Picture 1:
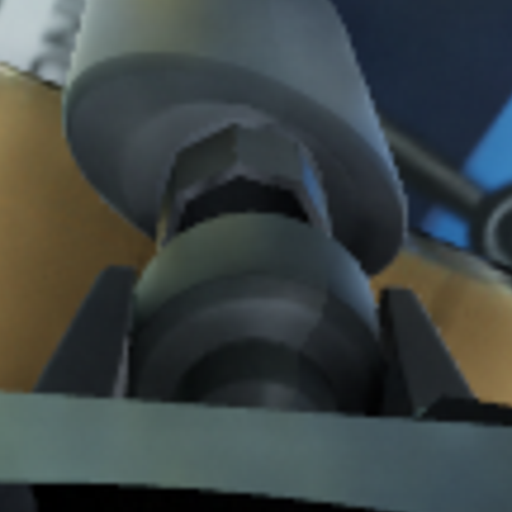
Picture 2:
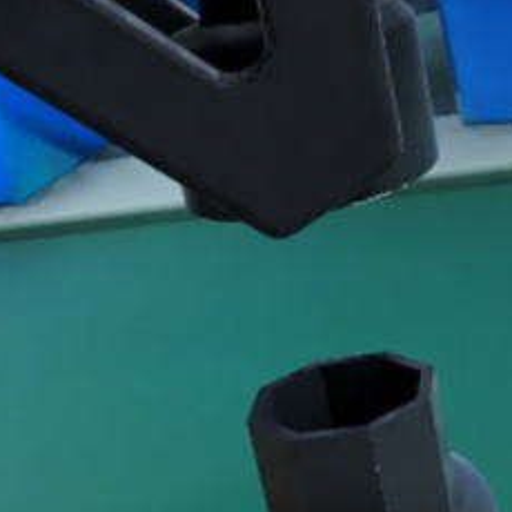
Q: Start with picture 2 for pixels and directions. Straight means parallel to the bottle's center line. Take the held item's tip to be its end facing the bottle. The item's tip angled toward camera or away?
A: toward
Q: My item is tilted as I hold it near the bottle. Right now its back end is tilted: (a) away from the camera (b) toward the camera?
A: a
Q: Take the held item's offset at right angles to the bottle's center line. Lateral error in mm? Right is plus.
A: 1.5 mm
